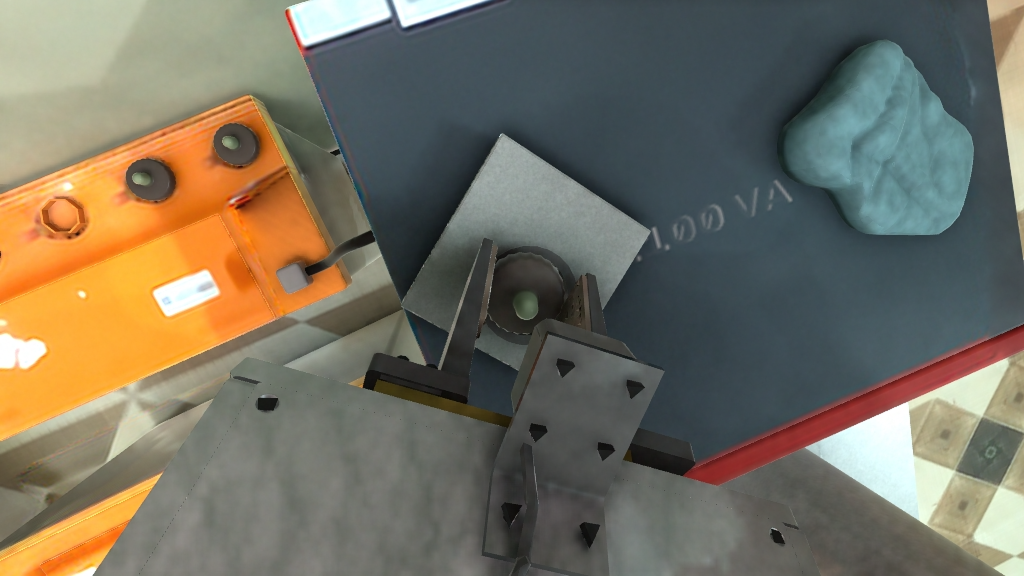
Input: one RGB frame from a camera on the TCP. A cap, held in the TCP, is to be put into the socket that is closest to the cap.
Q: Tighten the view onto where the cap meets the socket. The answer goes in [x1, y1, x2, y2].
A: [420, 190, 610, 380]
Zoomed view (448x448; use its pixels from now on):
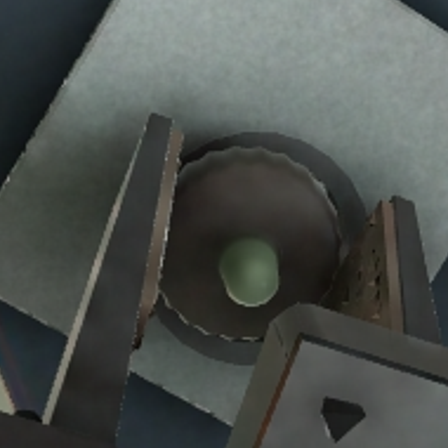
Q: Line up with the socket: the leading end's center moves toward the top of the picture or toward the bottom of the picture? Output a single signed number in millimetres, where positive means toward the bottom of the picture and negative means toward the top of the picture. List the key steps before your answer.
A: Leading end at [242, 236], socket at [256, 250]
Gap along the axis ≈ 4.7 mm
Pushed straight in, it lands at [238, 232]
Its miss has a component of 18.1 px toward the top of the picture
Scale that way ≈ 5.14 px/mm
Offset = 18.1 / 5.14 = 3.5 mm
=> 3.5
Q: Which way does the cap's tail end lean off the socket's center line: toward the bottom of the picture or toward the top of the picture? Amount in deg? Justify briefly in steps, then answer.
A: Leading end at [242, 236]
20 mm back along its center line: [251, 276]
If it were straight, that would be at [261, 254]
The difference has a component of 22.1 px toward the bottom of the picture
At about 5.76 px/mm, that's 22.1 / 5.76 = 3.8 mm
Its tail end leans asin(3.8 / 20) = 11° that way, so its leading end points toward the top of the picture
=> Down, 11°
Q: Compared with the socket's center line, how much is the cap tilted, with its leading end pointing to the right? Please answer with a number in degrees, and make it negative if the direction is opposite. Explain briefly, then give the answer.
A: Leading end at [242, 236]
20 mm back along its center line: [251, 276]
If it were straight, that would be at [261, 254]
The difference has a component of 10.3 px to the left
At about 5.77 px/mm, that's 10.3 / 5.77 = 1.8 mm
Its tail end leans asin(1.8 / 20) = 5° that way, so its leading end points to the right
=> 5
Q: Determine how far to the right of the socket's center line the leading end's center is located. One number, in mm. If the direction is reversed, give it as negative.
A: -3.5
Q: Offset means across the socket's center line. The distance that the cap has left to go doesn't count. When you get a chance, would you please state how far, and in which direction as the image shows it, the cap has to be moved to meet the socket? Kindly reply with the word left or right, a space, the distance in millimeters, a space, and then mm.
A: right 3.5 mm
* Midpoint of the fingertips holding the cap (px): [258, 215]
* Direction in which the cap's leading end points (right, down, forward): [-0.05, -0.34, 0.94]
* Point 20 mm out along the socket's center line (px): [276, 269]
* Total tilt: 12°
